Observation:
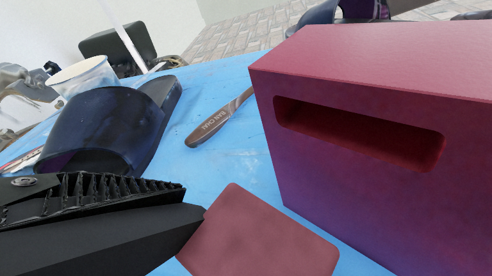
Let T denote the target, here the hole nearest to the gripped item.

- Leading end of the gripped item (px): [279, 213]
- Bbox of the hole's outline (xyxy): [271, 93, 451, 176]
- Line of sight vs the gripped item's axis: 74.3 degrees
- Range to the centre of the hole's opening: 8.3 cm
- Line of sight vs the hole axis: 46.3 degrees
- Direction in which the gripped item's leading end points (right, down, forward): [0.59, -0.68, 0.44]
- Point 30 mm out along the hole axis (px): [291, 187]
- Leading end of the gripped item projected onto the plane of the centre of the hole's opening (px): [313, 168]
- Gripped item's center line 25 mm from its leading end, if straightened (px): [240, 265]
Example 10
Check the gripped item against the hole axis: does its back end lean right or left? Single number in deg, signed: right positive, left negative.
4.6
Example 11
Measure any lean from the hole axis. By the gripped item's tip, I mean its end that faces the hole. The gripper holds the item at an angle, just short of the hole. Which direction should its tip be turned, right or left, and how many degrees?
Right, 4.6 degrees
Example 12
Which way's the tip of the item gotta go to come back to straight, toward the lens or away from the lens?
Away
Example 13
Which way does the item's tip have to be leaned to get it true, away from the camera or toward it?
Away
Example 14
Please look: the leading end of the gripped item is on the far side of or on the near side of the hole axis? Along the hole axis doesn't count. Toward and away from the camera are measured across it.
Far side
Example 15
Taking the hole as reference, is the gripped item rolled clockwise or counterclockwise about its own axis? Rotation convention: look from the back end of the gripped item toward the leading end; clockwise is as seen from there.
Clockwise
